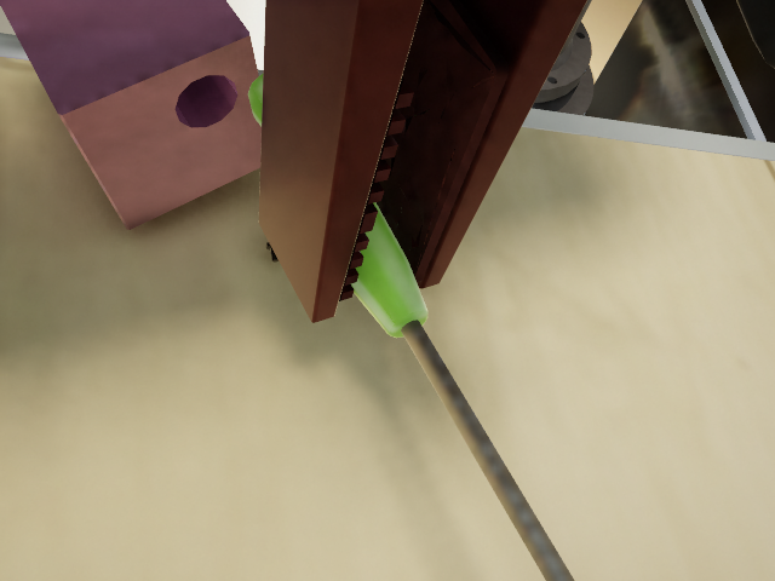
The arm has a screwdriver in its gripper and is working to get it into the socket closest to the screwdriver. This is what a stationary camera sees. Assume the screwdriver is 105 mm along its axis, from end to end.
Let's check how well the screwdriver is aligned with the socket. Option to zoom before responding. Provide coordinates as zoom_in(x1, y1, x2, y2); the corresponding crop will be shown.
zoom_in(120, 0, 370, 250)
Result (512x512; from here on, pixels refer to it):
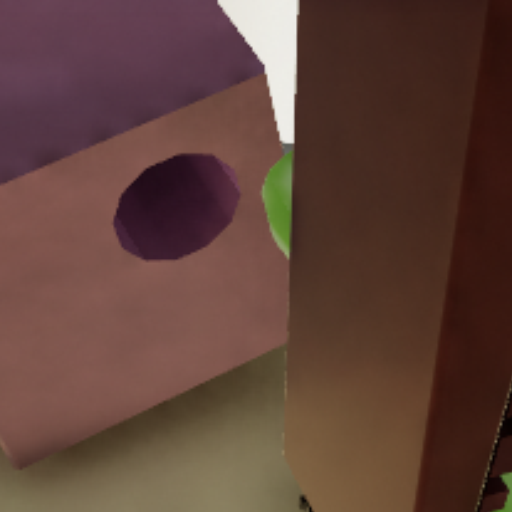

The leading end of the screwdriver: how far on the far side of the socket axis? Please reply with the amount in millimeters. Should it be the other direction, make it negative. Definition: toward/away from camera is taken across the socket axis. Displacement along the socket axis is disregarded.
-2

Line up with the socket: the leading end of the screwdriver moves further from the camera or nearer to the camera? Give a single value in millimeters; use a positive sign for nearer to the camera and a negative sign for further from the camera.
-2

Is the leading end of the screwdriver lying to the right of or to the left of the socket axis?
Right

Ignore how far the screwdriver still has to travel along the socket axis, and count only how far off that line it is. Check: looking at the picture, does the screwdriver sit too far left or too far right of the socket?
Too far right

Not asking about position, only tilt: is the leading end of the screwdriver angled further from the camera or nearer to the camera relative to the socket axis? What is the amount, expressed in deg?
4° further

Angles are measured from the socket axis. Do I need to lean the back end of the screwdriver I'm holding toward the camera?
No.

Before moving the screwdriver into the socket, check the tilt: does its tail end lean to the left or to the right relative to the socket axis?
Left
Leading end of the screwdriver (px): [305, 180]
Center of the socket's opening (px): [178, 208]
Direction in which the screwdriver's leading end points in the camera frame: [-0.45, -0.77, 0.45]
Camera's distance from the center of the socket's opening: 14.7 cm
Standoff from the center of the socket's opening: 7 mm
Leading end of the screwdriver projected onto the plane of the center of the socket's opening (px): [269, 129]
